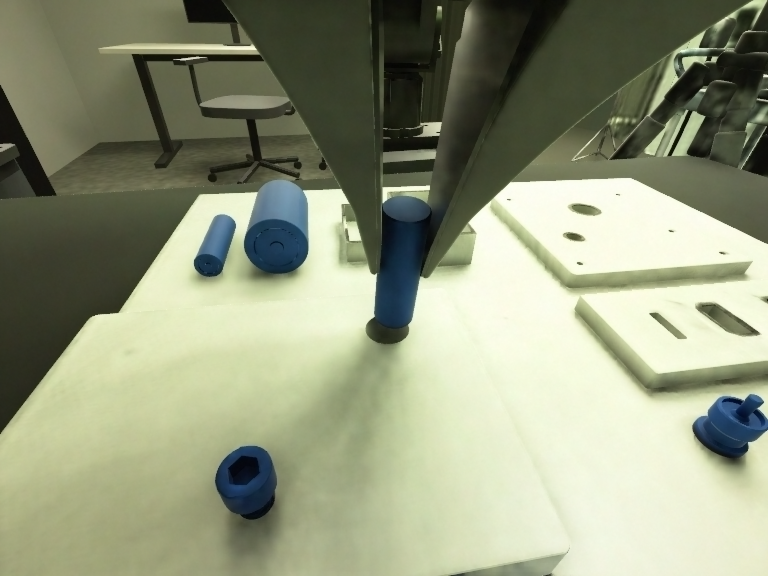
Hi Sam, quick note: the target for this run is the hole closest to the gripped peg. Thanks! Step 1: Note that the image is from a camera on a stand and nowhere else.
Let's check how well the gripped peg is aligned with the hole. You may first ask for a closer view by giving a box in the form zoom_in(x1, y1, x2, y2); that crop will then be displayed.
zoom_in(310, 160, 540, 390)
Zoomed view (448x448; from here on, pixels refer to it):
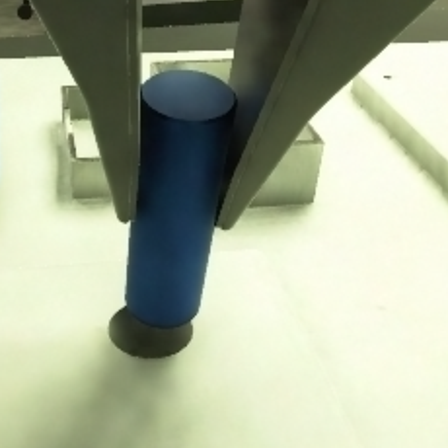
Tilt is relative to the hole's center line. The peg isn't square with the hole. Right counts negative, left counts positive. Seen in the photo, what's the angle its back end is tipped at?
-3.0°
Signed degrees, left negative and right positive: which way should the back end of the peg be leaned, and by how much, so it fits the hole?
-3.0°
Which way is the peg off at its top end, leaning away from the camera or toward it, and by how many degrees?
Toward the camera, 8.5°
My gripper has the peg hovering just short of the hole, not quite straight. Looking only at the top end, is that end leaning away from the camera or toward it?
Toward the camera.
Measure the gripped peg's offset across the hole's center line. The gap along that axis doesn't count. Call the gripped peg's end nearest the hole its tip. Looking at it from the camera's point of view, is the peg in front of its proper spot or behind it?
behind
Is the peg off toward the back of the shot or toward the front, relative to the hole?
Toward the back
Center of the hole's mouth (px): [150, 328]
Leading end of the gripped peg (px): [162, 300]
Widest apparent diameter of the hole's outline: 84 px
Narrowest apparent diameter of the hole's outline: 57 px
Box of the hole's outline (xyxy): [108, 301, 192, 358]
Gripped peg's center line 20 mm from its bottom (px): [171, 229]
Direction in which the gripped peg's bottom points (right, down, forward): [-0.06, 0.71, 0.70]
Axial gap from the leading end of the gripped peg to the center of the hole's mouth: 4.2 mm
